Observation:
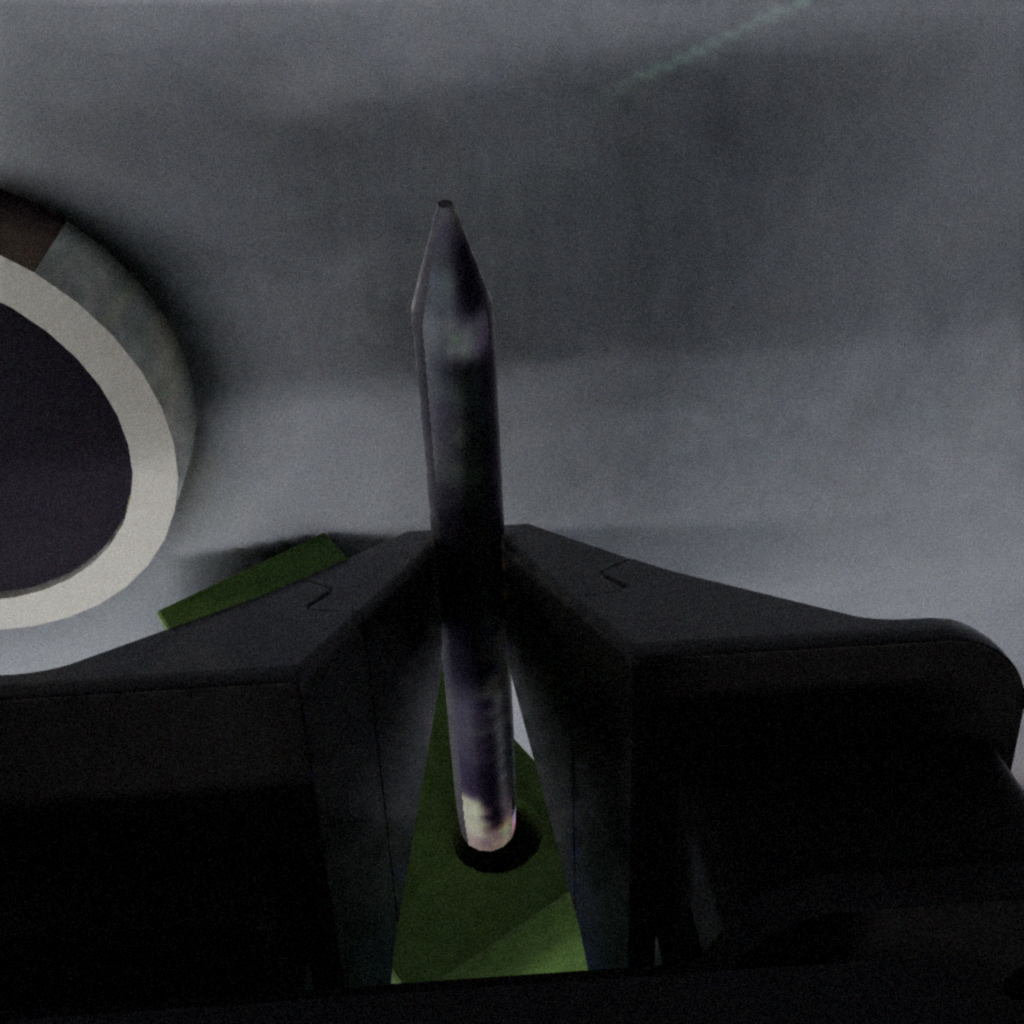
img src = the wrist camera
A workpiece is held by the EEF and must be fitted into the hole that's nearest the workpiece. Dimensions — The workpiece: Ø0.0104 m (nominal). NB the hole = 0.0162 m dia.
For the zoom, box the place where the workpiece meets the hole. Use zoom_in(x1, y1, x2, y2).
zoom_in(340, 620, 630, 910)
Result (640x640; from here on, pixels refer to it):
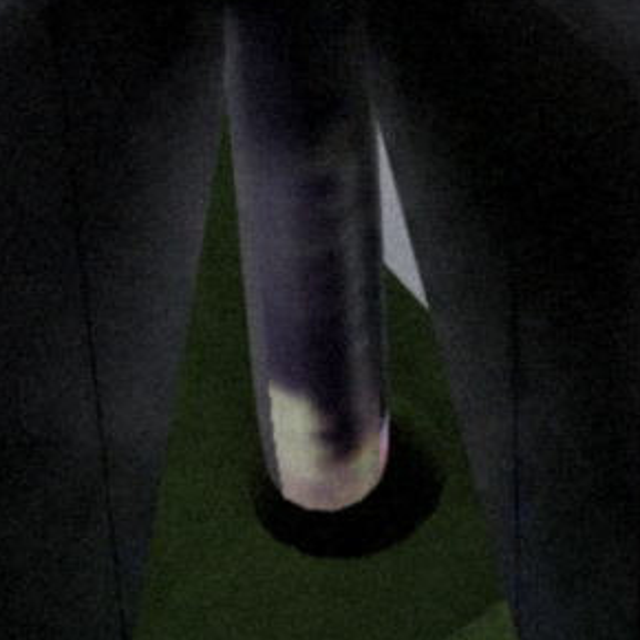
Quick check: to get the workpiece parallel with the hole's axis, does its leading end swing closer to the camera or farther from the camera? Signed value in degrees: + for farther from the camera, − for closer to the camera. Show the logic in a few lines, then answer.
Leading end at (326, 463)
50 mm back along its center line: (300, 72)
If it were straight, that would be at (244, 8)
The difference has a component of 67.4 px closer to the camera
At about 10.7 px/mm, that's 67.4 / 10.7 = 6.3 mm
Its tail end leans asin(6.3 / 50) = 7° that way, so its leading end points farther from the camera
Final answer: -7
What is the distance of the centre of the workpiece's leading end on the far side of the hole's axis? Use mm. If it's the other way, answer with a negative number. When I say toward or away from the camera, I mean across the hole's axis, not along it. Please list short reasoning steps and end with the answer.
Leading end at (326, 463), hole at (347, 470)
Gap along the axis ≈ 0.6 mm
Pushed straight in, it lands at (327, 467)
Its miss has a component of 6.6 px farther from the camera
Scale that way ≈ 10.61 px/mm
Offset = 6.6 / 10.61 = 0.6 mm
Final answer: 0.6
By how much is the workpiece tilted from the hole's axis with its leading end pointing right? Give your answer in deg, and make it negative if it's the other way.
-3
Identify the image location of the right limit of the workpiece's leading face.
(386, 453)
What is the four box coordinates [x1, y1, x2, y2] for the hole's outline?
[246, 387, 447, 558]
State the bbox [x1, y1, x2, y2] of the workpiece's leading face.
[266, 410, 386, 517]
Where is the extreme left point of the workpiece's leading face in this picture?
(266, 473)
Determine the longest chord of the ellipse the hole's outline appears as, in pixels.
205 px
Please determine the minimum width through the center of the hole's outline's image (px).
168 px
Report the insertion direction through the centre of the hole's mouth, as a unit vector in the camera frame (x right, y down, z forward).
[0.10, 0.78, 0.62]
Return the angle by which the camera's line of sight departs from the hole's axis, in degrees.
36 degrees
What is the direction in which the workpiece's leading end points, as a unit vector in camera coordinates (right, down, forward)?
[0.02, 0.71, 0.71]
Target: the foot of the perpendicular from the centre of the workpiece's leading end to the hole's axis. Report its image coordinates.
(346, 465)
